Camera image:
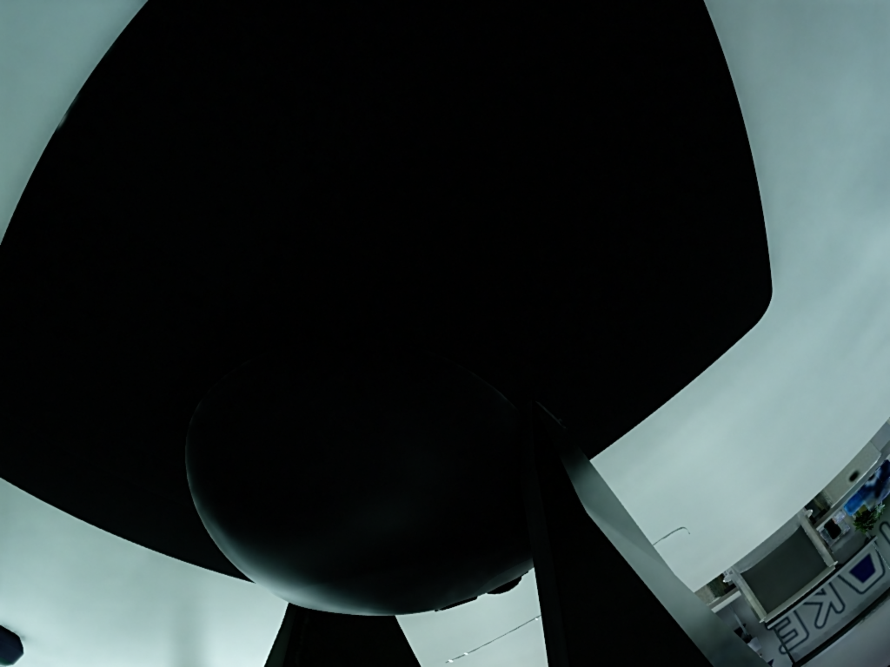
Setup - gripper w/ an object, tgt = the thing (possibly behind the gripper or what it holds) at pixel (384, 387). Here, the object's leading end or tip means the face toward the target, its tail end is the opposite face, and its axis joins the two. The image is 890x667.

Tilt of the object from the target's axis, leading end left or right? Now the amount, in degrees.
right, 6°
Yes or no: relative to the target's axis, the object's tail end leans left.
yes
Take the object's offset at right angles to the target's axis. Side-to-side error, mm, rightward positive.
1.0 mm
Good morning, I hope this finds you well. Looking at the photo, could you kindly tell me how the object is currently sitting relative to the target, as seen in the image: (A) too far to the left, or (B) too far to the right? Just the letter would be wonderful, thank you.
B
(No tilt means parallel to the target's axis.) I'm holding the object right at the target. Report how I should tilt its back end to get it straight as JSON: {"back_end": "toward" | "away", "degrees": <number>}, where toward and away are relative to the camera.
{"back_end": "toward", "degrees": 8}
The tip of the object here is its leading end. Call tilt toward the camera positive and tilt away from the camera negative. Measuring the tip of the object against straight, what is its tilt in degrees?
+8°
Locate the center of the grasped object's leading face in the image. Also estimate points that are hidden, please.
x=407, y=458
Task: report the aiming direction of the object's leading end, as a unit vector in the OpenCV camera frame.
[-0.18, -0.71, 0.68]
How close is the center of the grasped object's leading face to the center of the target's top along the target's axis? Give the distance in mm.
25.3 mm
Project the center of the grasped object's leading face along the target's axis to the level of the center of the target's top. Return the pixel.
x=387, y=385
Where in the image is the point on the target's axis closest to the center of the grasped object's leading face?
x=403, y=460
